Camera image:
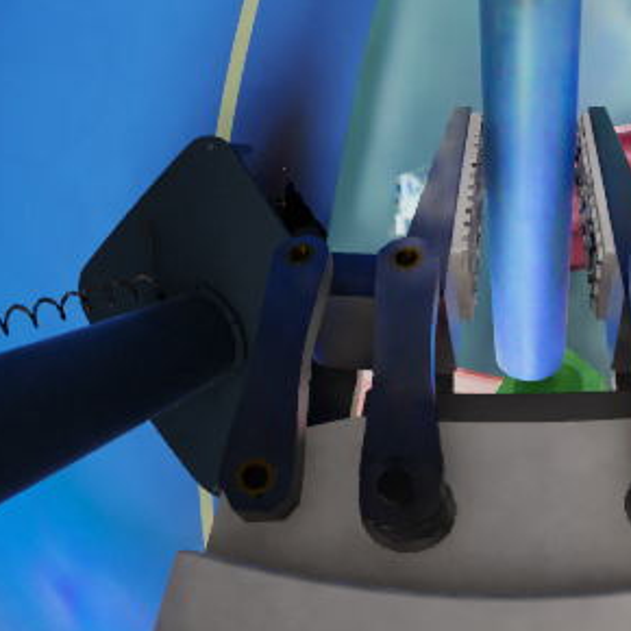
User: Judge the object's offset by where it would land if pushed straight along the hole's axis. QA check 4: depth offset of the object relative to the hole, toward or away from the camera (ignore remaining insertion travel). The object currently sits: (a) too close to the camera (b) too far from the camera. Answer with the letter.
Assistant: b

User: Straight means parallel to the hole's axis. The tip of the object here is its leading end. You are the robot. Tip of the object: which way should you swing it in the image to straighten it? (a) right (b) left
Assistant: a

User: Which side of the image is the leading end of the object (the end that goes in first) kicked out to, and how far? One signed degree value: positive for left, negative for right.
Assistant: 9°

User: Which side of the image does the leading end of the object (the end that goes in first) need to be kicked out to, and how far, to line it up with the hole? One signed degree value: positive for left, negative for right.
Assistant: -9°

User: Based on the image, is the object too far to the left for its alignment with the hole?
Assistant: Yes
